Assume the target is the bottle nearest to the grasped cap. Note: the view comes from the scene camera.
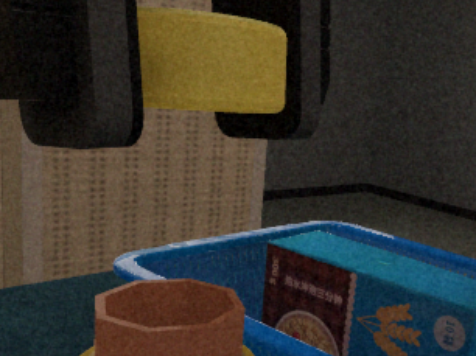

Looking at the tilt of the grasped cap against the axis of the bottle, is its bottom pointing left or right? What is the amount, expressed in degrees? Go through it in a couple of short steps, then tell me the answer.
Bottom at (193, 107)
10 mm back along its center line: (193, 44)
If it were straight, that would be at (196, 44)
The difference has a component of 2.7 px left
At about 6.63 px/mm, that's 2.7 / 6.63 = 0.4 mm
Its back end leans asin(0.4 / 10) = 2° that way, so its bottom points right
Final answer: 2 degrees right
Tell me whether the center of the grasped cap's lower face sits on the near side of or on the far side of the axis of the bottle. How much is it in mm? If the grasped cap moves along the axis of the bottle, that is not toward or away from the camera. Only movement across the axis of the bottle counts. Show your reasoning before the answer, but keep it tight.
Bottom at (193, 107), bottle at (170, 302)
Gap along the axis ≈ 31.8 mm
Pushed straight on, it lands at (184, 291)
Its miss has a component of 10.4 px to the far side
Scale that way ≈ 2.13 px/mm
Offset = 10.4 / 2.13 = 4.9 mm
Final answer: 4.9 mm to the far side
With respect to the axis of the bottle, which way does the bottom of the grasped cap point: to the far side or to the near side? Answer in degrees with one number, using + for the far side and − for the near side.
-2
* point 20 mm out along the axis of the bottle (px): (175, 183)
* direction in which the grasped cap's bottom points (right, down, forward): [-0.07, 0.98, 0.18]
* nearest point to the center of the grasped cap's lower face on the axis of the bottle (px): (179, 108)
